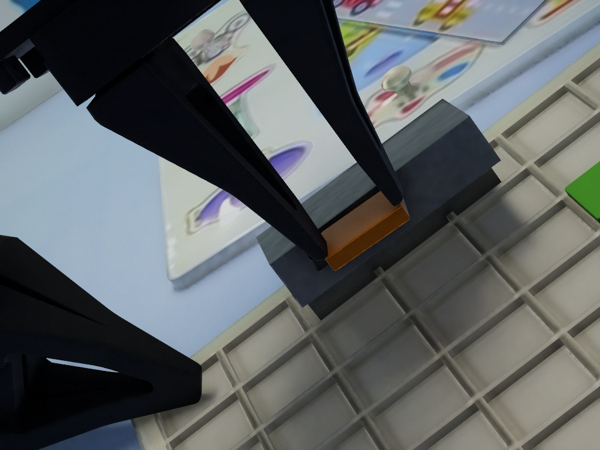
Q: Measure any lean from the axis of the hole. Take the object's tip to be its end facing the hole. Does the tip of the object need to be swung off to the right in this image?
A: No.
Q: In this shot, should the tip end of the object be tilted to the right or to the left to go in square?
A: It should be tilted to the left.
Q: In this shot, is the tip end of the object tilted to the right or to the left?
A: It's tilted to the right.
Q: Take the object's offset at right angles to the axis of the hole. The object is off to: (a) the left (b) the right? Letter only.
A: b
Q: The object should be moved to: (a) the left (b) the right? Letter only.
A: a
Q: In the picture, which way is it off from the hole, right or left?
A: right
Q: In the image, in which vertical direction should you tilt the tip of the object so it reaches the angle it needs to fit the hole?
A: Down
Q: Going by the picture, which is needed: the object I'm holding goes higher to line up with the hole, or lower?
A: lower
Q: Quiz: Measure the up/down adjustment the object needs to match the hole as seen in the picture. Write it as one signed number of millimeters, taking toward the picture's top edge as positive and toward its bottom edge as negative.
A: -7.2 mm
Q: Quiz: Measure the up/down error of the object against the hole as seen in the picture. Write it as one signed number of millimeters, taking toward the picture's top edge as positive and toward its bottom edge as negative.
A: +7.2 mm
